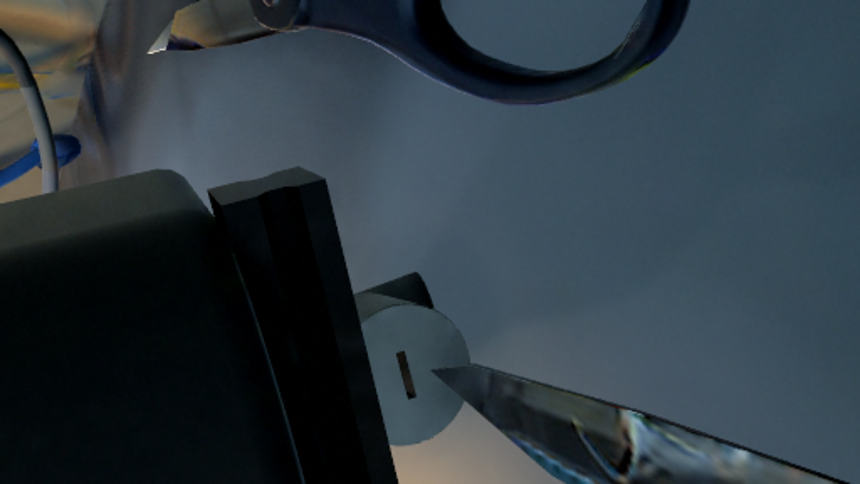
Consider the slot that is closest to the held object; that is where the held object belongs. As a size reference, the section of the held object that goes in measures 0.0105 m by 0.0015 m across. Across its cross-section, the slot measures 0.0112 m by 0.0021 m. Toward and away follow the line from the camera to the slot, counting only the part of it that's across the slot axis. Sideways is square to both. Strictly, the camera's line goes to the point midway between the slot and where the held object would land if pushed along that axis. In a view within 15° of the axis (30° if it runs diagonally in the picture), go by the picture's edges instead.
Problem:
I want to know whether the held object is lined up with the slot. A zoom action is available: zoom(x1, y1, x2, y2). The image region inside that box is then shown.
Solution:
zoom(370, 280, 540, 450)
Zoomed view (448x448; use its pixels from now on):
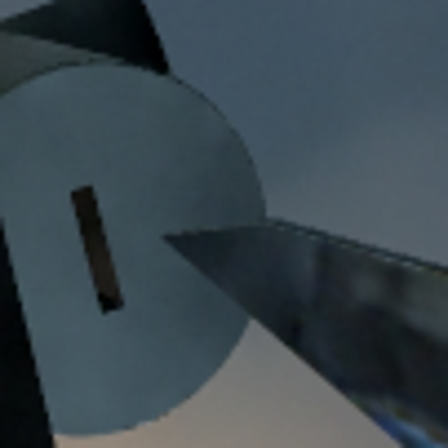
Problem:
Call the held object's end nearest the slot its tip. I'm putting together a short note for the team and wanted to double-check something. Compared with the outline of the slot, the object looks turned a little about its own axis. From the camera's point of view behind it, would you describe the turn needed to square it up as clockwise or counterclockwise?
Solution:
Counterclockwise
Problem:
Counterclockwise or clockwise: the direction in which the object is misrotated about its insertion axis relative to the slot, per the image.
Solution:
clockwise
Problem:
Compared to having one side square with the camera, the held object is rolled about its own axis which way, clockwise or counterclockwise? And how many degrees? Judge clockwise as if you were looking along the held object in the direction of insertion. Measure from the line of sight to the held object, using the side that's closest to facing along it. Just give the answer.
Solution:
counterclockwise, 26°
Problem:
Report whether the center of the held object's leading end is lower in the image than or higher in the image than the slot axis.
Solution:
higher
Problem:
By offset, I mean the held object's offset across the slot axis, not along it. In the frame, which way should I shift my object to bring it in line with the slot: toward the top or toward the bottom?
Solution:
bottom
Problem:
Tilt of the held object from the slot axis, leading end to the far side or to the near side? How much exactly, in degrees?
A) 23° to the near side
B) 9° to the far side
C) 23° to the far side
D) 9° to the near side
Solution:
D
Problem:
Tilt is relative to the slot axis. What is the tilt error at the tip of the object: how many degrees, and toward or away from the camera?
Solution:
9° toward the camera
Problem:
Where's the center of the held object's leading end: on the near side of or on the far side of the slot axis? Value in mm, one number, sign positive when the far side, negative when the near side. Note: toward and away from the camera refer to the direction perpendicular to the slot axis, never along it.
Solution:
3
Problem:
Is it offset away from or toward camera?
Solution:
Away
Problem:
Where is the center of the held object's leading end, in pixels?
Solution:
(165, 233)
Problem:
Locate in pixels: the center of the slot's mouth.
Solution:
(97, 249)
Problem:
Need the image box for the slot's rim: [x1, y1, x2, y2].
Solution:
[69, 183, 124, 315]
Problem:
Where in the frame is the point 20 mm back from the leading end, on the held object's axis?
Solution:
(294, 288)
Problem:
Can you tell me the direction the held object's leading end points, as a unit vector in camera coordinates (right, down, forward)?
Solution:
[-0.50, -0.10, 0.86]
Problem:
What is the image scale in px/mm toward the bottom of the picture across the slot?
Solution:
11.8
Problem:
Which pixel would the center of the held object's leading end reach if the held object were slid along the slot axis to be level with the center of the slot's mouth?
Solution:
(144, 225)
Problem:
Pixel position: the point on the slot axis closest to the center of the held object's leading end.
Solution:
(116, 258)
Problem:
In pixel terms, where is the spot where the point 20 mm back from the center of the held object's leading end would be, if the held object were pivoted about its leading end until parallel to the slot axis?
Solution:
(261, 273)
